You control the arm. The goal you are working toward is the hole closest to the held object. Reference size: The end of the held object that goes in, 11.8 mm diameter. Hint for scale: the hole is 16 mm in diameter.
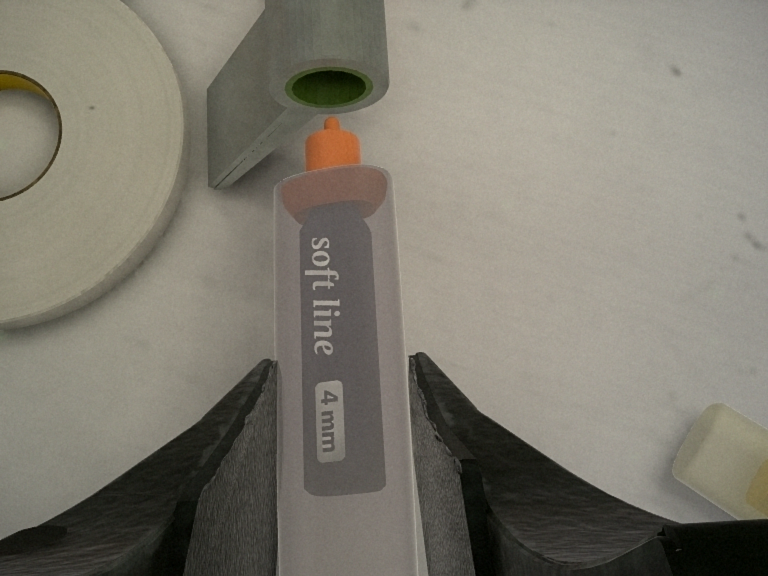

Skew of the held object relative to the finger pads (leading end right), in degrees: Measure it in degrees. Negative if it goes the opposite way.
0

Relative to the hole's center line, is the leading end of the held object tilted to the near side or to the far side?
far side

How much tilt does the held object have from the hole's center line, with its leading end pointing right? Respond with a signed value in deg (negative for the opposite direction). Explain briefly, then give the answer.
Leading end at (331, 118)
50 mm back along its center line: (340, 337)
If it were straight, that would be at (343, 348)
The difference has a component of 2.7 px left
At about 5.1 px/mm, that's 2.7 / 5.1 = 0.5 mm
Its tail end leans asin(0.5 / 50) = 1° that way, so its leading end points right
Answer: +1

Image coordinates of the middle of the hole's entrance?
(329, 88)

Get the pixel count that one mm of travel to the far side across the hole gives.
2.1

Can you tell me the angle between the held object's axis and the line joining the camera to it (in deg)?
55

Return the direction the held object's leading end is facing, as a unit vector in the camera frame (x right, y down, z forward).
[-0.06, -0.92, 0.39]

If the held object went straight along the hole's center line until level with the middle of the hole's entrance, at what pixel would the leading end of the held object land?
(330, 89)

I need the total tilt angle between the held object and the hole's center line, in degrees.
11

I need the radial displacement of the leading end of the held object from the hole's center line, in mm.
0.4
